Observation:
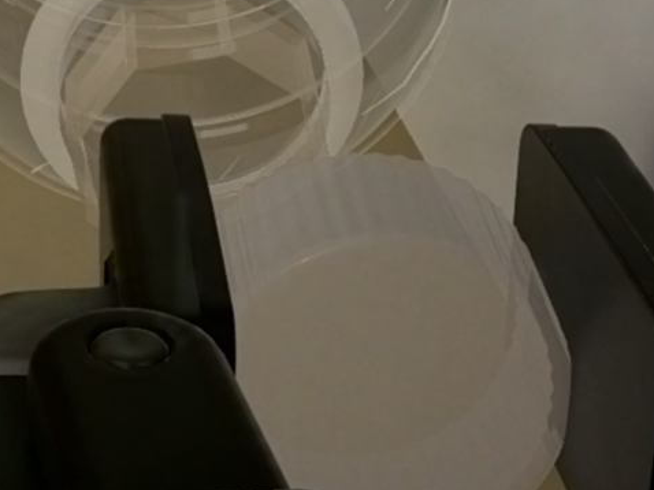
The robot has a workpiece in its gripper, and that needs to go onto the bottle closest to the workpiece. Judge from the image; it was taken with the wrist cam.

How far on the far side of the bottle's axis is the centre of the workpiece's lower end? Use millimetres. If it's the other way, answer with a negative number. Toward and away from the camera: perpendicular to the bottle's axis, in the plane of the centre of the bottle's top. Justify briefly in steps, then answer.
Leading end at (356, 316), bottle at (198, 157)
Gap along the axis ≈ 18.9 mm
Pushed straight on, it lands at (329, 185)
Its miss has a component of 46.4 px to the far side
Scale that way ≈ 9.57 px/mm
Offset = 46.4 / 9.57 = 4.8 mm
Answer: 4.8

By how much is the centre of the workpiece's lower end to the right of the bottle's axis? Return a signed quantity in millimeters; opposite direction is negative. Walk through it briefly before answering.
Leading end at (356, 316), bottle at (198, 157)
Gap along the axis ≈ 18.9 mm
Pushed straight on, it lands at (329, 185)
Its miss has a component of 125.0 px right
Scale that way ≈ 11.39 px/mm
Offset = 125.0 / 11.39 = 11.0 mm
Answer: 11.0

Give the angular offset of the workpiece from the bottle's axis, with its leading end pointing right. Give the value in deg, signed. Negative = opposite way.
-2

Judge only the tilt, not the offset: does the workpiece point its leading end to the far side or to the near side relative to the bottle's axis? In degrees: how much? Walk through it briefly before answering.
If it were straight, the workpiece would be seen about 38° from end-on
It's seen about 31° from end-on
Its rear end leans 38 - 31 = 7° to the near side, so its leading end points to the far side
Answer: 7 degrees to the far side
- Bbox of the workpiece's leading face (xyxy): [174, 150, 537, 474]
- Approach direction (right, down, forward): [0.01, -0.43, 0.90]
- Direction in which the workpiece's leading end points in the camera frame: [0.00, -0.31, 0.95]
